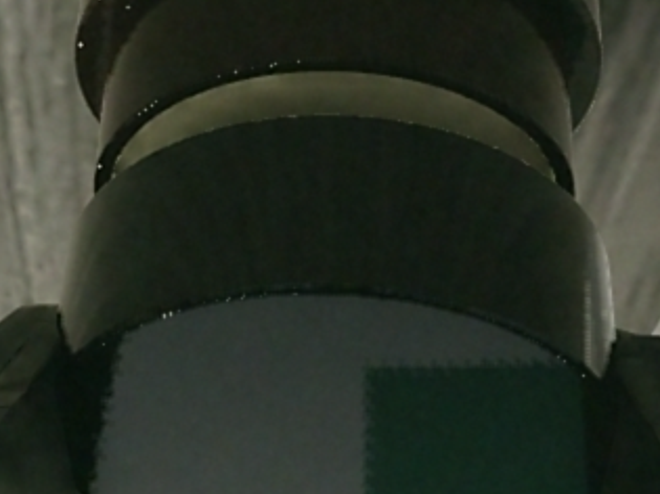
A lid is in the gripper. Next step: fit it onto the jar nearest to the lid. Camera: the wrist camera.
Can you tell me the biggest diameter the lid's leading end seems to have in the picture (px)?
544 px

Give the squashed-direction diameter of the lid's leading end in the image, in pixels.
309 px

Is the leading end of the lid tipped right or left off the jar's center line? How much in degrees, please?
right, 0.3°

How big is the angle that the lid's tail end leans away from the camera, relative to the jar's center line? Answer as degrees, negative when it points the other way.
-4.1

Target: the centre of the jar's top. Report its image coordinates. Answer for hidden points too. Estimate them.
(331, 207)

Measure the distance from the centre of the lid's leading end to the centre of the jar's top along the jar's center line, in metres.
0.0053 m

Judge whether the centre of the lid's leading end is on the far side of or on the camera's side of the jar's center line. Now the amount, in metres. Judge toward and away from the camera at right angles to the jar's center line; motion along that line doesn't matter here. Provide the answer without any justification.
far side, 0.0041 m

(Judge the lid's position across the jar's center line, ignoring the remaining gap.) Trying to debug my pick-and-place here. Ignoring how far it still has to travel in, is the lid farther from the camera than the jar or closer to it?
Farther

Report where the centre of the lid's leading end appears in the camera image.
(334, 287)

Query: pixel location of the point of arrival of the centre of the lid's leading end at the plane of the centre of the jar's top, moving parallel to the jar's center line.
(335, 233)

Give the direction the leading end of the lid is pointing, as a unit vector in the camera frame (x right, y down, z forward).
[0.07, -0.78, 0.62]

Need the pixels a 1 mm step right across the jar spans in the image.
12.0

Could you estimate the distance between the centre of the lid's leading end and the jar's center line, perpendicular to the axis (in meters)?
0.0041 m
